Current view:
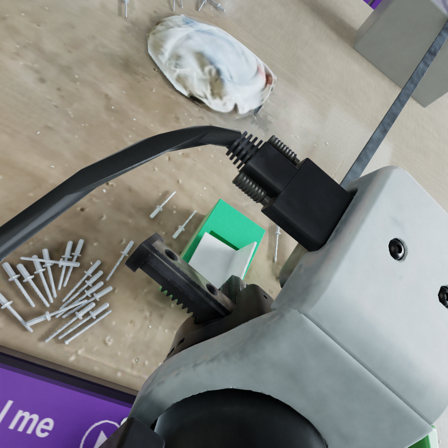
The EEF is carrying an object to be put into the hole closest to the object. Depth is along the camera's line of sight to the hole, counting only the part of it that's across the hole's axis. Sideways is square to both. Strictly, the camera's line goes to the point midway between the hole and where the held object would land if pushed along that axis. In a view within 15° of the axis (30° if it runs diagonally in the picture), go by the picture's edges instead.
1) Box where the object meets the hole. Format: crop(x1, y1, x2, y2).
crop(120, 180, 270, 330)
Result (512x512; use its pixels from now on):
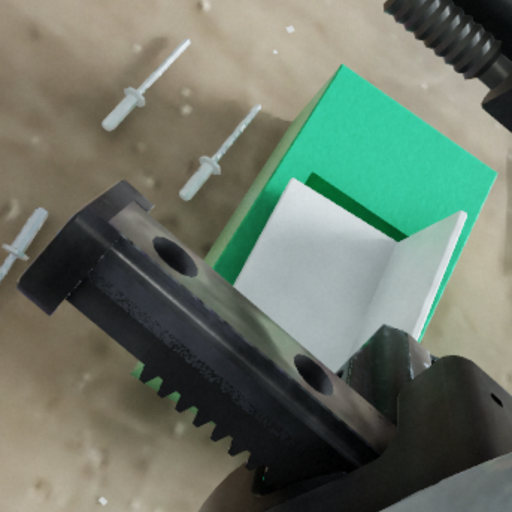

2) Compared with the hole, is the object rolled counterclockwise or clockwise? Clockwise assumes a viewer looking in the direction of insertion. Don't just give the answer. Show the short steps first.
Across its leading end, its midline runs from [252, 249] to [369, 318]
Matched to the hole, that would run from [254, 246] to [368, 322]
So it's rolled about 3° counterclockwise
Final answer: Counterclockwise

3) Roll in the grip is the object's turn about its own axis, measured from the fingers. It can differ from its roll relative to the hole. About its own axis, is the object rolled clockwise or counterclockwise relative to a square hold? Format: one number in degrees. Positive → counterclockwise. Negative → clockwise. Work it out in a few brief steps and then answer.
Across its leading end, its midline runs from [252, 249] to [369, 318]
Square in the fingers, that would run from [259, 239] to [363, 329]
So it's rolled about 10° counterclockwise
Final answer: 10

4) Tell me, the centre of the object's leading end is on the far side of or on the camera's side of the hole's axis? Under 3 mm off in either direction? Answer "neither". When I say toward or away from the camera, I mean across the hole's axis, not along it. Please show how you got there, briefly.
Leading end at [311, 284], hole at [329, 274]
Gap along the axis ≈ 4.2 mm
Pushed straight in, it lands at [306, 288]
Its miss has a component of 26.8 px towards the camera
Scale that way ≈ 3.72 px/mm
Offset = 26.8 / 3.72 = 7.2 mm
Final answer: Camera's side

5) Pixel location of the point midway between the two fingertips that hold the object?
[391, 345]

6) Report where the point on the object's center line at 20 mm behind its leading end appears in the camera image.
[343, 268]

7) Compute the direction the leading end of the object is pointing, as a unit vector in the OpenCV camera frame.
[-0.40, 0.32, 0.86]

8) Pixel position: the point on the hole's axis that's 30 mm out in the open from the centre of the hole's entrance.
[377, 247]
